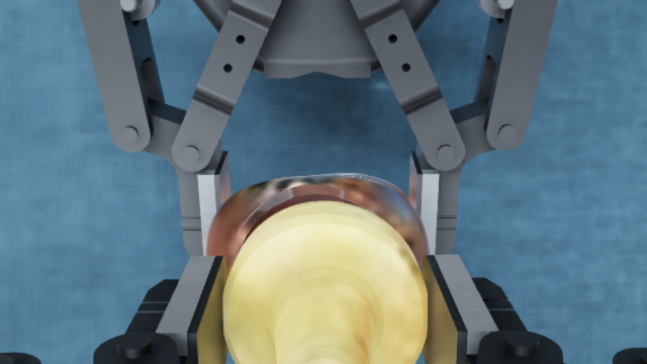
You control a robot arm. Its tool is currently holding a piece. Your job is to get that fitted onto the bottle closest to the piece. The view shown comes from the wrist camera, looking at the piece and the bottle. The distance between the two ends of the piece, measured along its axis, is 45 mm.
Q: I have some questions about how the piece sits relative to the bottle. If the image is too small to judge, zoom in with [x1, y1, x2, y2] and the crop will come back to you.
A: [200, 74, 490, 364]
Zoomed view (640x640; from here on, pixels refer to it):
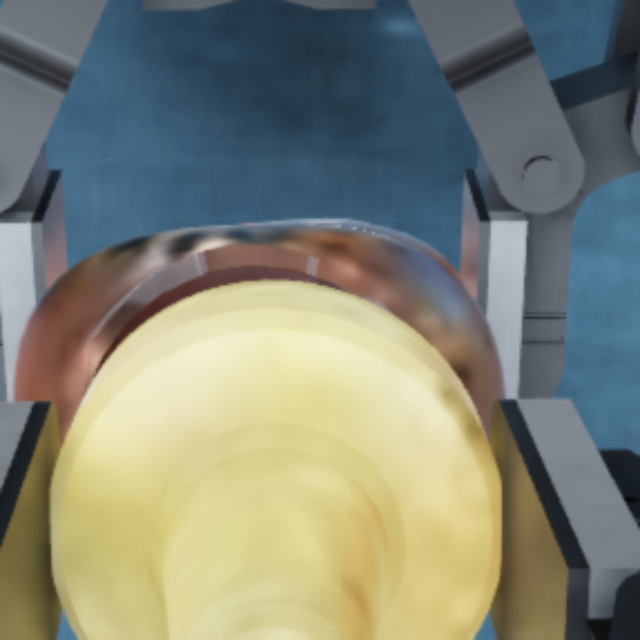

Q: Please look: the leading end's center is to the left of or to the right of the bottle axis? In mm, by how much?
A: right, 1.9 mm

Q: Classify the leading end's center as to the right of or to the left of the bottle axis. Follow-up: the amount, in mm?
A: right, 1.9 mm

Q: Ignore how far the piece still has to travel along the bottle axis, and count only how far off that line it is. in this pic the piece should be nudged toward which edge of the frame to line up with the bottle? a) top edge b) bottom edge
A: a

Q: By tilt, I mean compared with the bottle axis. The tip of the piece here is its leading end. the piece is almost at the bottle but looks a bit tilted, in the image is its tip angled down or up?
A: its tip is angled up.

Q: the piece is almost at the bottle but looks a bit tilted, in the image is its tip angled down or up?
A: its tip is angled up.

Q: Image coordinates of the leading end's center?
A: [275, 487]

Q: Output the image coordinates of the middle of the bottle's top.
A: [257, 446]

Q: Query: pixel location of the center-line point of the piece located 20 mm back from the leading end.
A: [275, 557]

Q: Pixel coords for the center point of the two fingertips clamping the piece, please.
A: [276, 519]

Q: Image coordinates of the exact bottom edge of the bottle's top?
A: [257, 625]

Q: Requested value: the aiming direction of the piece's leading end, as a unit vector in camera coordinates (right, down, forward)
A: [0.00, -0.15, 0.99]

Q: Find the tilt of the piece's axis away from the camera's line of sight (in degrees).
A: 17 degrees

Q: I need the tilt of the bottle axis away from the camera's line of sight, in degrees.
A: 7 degrees

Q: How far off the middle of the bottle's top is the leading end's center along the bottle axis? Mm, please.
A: Hard to tell when looking along the axis: about 5 to 23 mm. A look from the side would settle it.

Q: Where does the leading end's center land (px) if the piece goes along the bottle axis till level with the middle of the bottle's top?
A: [275, 477]

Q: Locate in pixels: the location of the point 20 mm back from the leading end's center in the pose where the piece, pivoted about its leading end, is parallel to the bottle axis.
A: [275, 521]

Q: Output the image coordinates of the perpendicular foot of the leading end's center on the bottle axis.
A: [256, 455]
